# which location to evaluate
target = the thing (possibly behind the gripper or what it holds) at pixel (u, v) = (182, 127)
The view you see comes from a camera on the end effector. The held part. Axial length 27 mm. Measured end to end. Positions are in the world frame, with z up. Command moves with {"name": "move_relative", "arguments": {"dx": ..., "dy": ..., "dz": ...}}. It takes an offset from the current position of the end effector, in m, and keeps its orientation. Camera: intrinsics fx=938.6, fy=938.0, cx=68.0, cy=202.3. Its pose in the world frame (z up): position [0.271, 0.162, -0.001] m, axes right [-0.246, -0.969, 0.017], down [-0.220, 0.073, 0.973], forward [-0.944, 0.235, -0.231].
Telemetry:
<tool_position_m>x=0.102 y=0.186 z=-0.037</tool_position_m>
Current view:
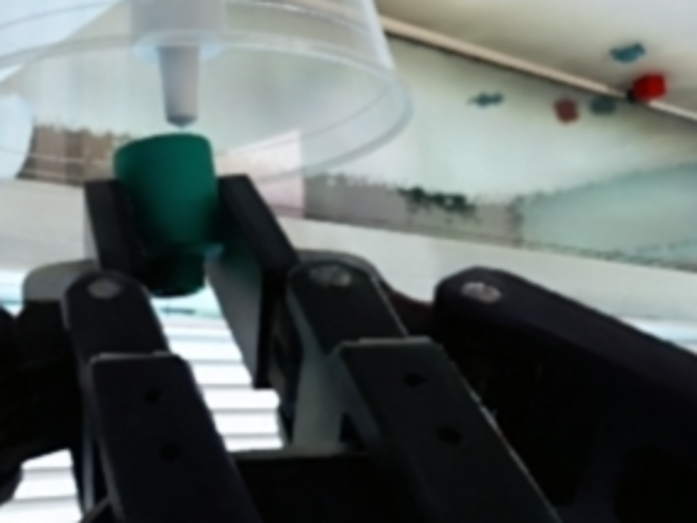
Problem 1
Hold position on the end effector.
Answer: {"name": "move_relative", "arguments": {"dx": 0.000, "dy": 0.000, "dz": 0.000}}
